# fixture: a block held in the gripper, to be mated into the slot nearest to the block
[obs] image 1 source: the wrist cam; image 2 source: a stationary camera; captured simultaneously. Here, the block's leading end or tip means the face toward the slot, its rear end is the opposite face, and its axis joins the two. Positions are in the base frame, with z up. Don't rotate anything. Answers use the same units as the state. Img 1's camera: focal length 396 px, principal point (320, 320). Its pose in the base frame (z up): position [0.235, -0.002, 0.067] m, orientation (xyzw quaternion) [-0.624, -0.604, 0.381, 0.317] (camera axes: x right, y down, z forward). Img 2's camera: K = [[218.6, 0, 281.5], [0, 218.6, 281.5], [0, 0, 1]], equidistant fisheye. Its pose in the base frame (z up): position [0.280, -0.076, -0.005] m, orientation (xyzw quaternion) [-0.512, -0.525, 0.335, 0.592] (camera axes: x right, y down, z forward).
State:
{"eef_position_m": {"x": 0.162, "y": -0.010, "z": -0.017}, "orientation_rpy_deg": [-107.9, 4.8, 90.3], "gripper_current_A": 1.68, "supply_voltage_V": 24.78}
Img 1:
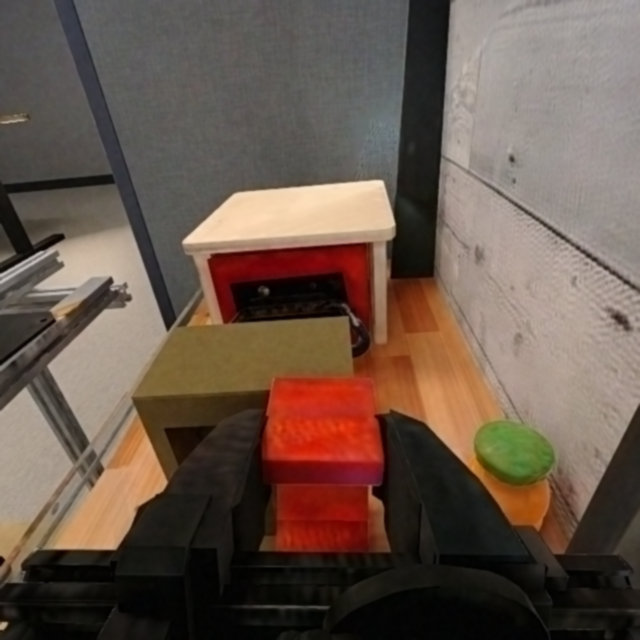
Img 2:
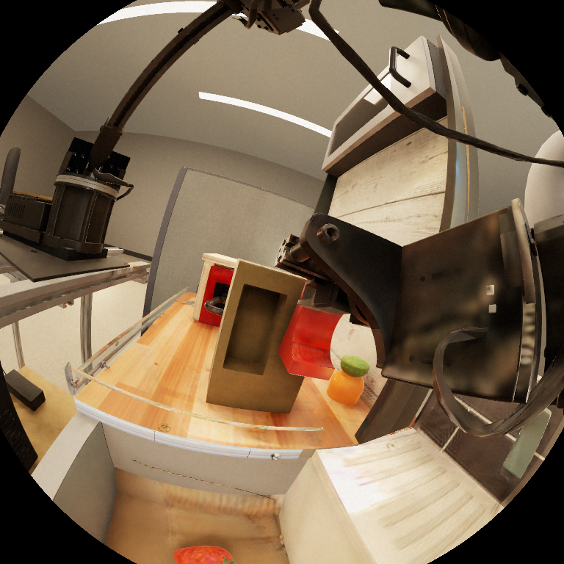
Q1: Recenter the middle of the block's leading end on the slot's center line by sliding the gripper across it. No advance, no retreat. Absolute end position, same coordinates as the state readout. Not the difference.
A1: {"x": 0.162, "y": -0.046, "z": -0.036}
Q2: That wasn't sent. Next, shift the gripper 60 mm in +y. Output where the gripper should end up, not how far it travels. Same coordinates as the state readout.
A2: {"x": 0.162, "y": 0.050, "z": -0.017}
